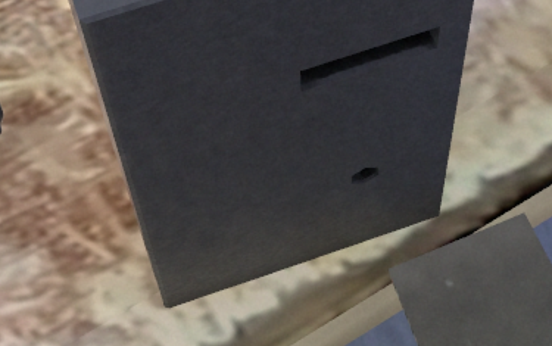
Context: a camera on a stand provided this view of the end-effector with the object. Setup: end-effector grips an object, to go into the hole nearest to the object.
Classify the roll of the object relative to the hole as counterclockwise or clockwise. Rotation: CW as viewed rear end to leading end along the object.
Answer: counterclockwise

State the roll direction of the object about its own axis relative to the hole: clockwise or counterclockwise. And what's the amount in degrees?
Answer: 8.3° counterclockwise

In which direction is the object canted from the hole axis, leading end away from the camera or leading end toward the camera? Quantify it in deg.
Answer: 2.8° toward

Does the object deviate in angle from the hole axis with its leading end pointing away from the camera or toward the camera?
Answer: toward

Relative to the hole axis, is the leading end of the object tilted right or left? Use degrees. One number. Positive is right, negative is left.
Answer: -0.4

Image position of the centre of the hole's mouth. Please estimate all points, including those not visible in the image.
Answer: [370, 59]

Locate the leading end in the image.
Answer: [456, 246]

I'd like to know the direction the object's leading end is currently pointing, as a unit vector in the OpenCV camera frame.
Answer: [-0.35, -0.81, 0.47]

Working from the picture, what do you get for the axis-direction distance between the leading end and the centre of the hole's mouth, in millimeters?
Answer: 35

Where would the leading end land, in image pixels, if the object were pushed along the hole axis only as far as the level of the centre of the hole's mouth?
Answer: [370, 59]

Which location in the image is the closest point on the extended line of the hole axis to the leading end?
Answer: [456, 245]

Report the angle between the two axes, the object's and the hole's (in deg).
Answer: 2.8
